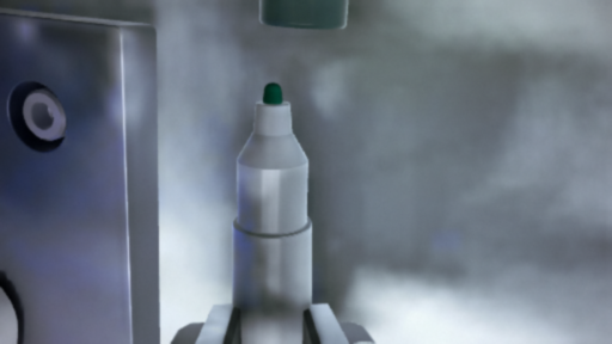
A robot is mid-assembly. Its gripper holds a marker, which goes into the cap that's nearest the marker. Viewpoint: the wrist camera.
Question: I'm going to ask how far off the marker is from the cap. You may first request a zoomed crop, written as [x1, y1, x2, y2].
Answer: [160, 0, 420, 260]
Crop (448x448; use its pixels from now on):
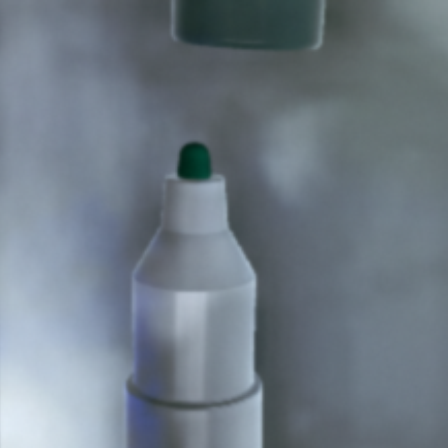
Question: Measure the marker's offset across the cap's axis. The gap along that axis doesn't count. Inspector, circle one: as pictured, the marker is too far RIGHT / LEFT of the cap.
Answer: Left
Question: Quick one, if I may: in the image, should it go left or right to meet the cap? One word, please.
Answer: right
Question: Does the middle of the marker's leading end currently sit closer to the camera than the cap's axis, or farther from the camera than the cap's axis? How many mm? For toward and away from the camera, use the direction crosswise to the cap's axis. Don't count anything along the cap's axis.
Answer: Can't tell exactly from this view: probably between 6.0 mm closer and 6.0 mm farther. I'd look again from closer, or from another side.
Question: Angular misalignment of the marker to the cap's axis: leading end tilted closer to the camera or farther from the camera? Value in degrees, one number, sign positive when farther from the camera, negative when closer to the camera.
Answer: 3
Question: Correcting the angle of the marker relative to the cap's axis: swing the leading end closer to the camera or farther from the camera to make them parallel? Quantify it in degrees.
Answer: 3° closer
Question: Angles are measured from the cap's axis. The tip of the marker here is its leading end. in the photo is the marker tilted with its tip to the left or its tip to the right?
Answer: left
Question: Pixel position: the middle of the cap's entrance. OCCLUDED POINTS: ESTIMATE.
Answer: [246, 42]
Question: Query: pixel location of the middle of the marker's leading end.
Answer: [194, 142]
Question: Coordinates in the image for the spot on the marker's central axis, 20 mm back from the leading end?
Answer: [193, 305]
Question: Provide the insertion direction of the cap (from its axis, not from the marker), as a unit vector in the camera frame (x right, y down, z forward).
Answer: [0.05, -0.94, -0.33]
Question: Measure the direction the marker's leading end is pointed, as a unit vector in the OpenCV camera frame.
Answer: [0.02, -0.96, -0.29]
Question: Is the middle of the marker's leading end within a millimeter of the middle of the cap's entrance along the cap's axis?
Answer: No
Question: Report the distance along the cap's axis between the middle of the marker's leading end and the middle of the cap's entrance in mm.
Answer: 11.7 mm
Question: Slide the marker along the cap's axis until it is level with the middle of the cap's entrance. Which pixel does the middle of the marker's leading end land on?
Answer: [198, 40]
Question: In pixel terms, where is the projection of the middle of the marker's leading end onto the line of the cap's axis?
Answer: [241, 144]
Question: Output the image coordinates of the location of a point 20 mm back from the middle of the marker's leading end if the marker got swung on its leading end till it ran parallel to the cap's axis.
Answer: [189, 302]
